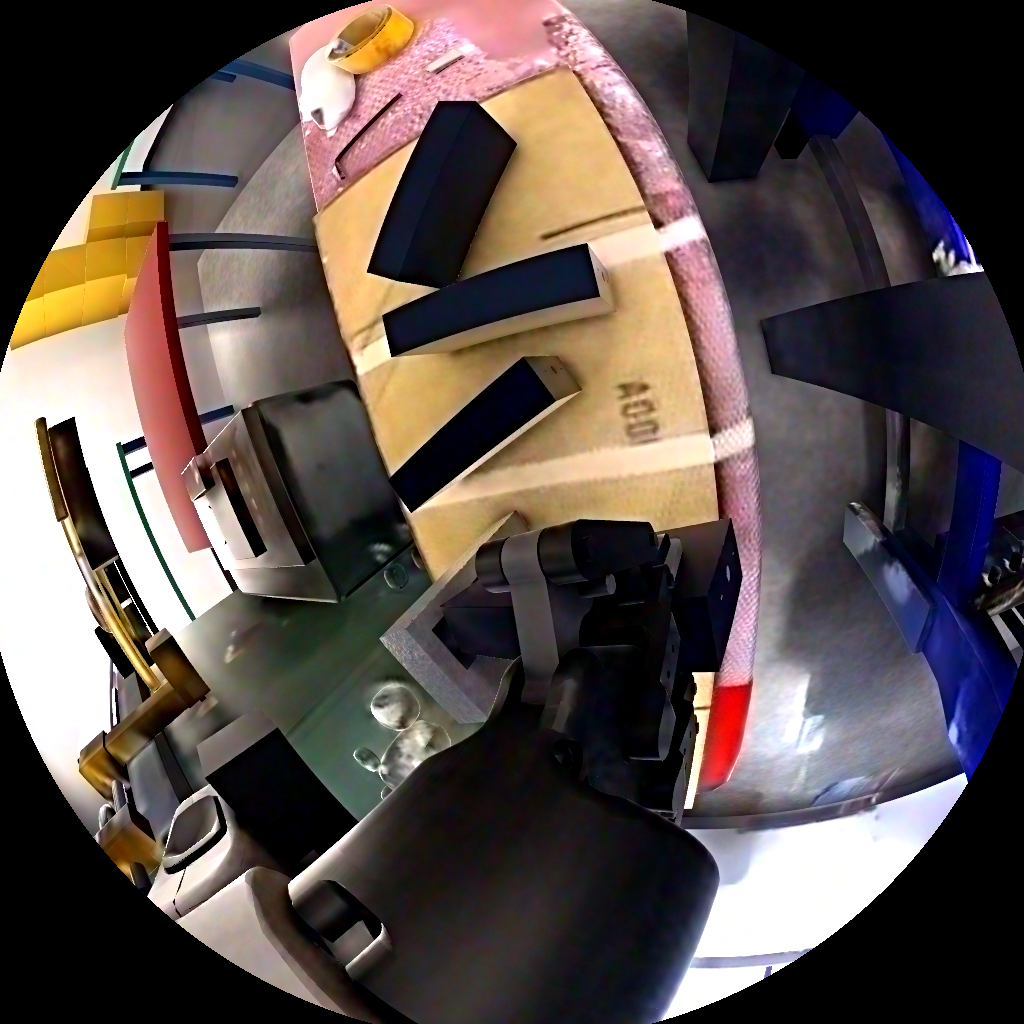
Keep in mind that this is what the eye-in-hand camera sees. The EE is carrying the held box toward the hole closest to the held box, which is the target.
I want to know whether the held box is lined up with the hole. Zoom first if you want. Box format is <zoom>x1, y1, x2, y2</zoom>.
<zoom>280, 290, 780, 790</zoom>
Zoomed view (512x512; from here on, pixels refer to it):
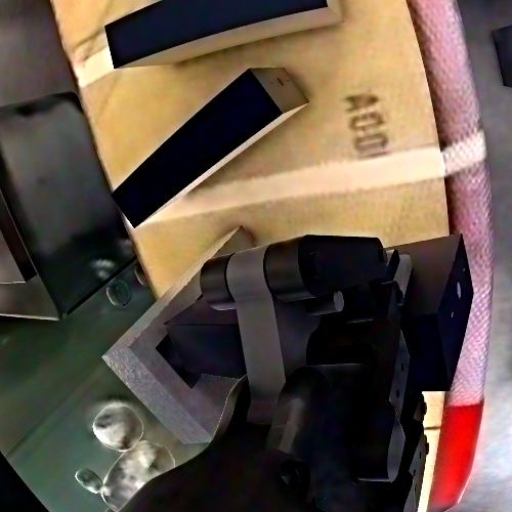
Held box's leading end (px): (215, 317)
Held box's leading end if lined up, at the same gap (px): (217, 325)
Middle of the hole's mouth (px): (202, 332)
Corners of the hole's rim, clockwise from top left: (211, 282), (239, 318), (191, 389), (155, 348)
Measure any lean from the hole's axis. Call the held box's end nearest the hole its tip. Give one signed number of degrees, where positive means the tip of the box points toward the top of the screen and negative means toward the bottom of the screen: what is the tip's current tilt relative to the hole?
14.9
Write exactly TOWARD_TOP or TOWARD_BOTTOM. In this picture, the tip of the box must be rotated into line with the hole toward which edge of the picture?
TOWARD_BOTTOM
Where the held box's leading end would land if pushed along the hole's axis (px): (200, 324)
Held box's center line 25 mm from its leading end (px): (242, 317)
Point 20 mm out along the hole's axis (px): (222, 323)
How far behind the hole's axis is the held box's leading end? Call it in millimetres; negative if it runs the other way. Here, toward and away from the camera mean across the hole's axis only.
1.4
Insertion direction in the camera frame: [-0.71, 0.44, 0.55]
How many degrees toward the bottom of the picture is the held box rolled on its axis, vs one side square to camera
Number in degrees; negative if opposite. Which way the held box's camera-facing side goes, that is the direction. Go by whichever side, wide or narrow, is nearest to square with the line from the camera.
28.8
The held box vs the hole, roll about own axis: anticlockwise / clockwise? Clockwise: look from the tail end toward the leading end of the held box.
Clockwise
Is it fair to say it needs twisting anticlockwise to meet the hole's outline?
Yes
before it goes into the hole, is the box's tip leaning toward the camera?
no
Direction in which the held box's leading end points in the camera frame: [-0.71, 0.19, 0.68]
